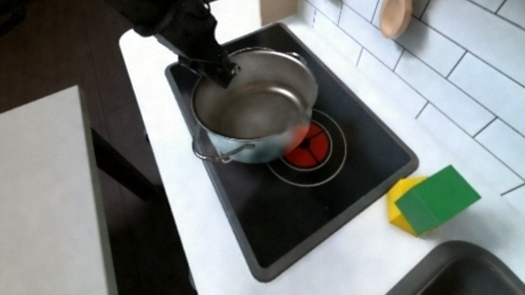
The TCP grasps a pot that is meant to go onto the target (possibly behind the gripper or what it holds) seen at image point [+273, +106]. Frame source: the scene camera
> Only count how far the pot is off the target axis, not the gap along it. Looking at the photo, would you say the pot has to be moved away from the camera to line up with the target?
Yes

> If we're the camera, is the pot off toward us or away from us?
toward us

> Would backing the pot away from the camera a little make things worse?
No

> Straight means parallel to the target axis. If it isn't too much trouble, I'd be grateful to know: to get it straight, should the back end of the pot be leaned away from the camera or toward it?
Toward

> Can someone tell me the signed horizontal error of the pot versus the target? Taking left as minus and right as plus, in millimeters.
-16 mm

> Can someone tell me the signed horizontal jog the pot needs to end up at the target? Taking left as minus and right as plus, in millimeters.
+16 mm

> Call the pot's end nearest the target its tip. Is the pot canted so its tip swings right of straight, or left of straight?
Right
